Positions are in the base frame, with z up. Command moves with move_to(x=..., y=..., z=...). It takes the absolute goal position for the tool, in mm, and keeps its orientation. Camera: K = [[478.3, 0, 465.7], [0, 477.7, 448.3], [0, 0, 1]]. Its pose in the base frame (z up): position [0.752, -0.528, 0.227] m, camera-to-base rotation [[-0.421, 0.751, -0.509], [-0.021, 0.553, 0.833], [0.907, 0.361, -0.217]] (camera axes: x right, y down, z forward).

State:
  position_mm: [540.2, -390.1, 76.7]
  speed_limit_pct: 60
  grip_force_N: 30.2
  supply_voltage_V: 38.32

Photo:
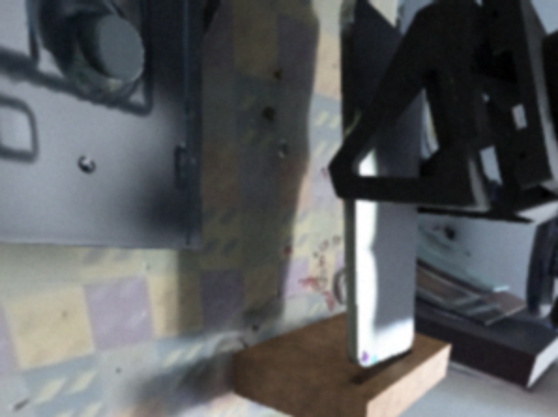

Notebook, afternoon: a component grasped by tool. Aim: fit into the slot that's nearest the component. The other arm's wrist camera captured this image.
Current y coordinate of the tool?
-390.1 mm
